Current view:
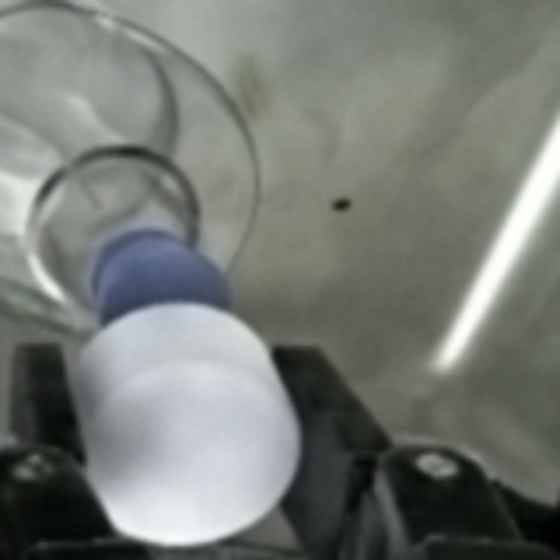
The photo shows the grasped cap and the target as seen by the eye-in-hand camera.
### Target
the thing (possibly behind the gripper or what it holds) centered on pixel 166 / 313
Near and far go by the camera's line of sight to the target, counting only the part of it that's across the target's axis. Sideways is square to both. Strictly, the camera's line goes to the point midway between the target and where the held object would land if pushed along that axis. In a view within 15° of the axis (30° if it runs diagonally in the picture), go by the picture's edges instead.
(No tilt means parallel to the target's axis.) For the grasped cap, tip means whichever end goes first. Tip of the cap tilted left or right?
Right
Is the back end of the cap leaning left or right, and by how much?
Left, 6°
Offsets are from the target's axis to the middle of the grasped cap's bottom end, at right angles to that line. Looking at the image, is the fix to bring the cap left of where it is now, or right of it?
The fix is to bring it right.
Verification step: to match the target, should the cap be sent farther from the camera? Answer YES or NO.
NO
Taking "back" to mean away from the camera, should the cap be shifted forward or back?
forward
